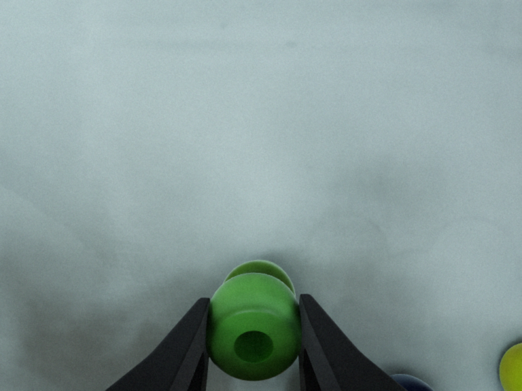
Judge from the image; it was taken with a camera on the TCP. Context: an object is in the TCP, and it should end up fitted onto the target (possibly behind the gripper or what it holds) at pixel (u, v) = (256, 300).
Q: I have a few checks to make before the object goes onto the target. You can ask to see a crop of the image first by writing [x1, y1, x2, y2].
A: [170, 231, 330, 391]
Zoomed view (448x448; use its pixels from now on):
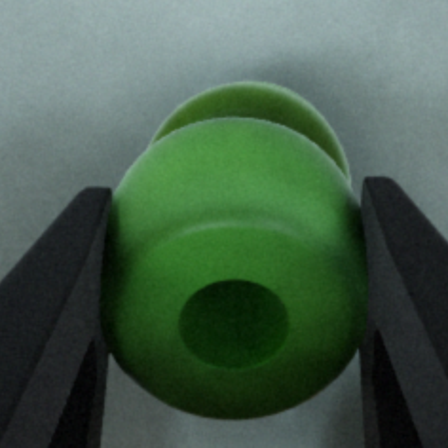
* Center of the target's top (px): (242, 196)
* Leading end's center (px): (234, 210)
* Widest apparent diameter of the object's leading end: 227 px
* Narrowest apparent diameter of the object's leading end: 192 px
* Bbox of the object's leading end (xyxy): [120, 110, 346, 303]
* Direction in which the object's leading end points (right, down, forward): [-0.02, -0.32, 0.95]
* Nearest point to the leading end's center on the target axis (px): (236, 208)
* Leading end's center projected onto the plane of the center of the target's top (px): (240, 197)
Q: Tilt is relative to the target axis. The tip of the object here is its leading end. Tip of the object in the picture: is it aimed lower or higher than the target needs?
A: higher
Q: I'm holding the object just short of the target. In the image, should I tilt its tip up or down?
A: Down
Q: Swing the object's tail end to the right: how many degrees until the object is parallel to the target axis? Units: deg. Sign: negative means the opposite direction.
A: -3
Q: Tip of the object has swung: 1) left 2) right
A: 1
